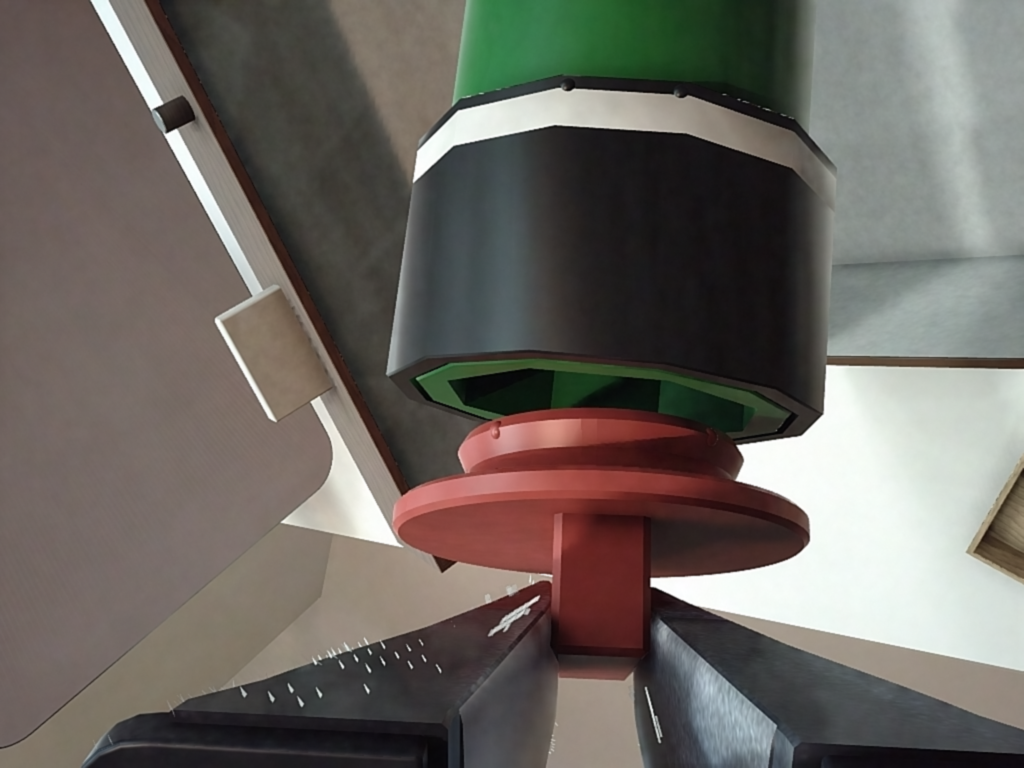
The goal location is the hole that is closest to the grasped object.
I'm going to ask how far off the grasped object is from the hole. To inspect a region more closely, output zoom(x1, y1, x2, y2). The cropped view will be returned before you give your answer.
zoom(310, 158, 920, 768)
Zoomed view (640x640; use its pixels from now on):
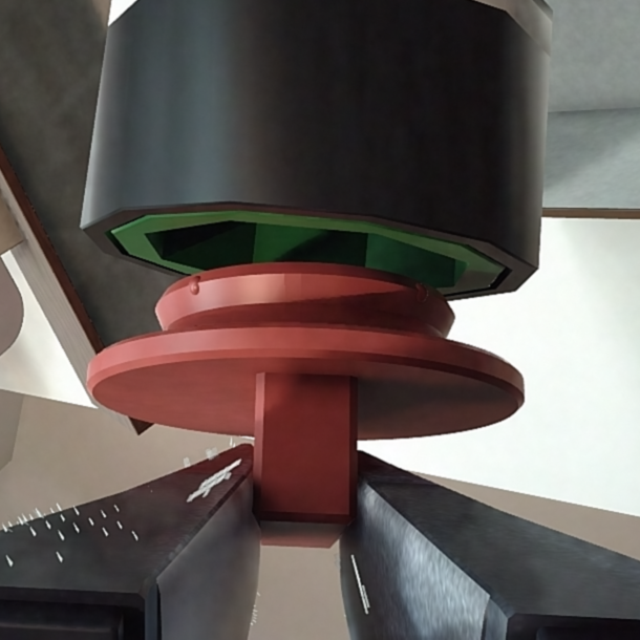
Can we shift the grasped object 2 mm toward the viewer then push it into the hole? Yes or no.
No. Swing the grasped object's rear end 4° to the left and 7° away from the viewer, pivoting on its leading end. Then make that move, and guide it straight in.
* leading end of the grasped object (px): (303, 305)
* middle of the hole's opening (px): (304, 261)
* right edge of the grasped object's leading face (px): (455, 310)
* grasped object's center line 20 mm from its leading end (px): (300, 450)
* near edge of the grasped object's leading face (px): (307, 258)
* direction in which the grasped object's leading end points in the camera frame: [0.05, -0.94, 0.33]
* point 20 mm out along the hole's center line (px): (289, 407)
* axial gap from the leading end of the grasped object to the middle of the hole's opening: 6 mm
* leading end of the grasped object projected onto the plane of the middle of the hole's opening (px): (307, 265)
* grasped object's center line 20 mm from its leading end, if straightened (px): (289, 451)
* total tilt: 8°
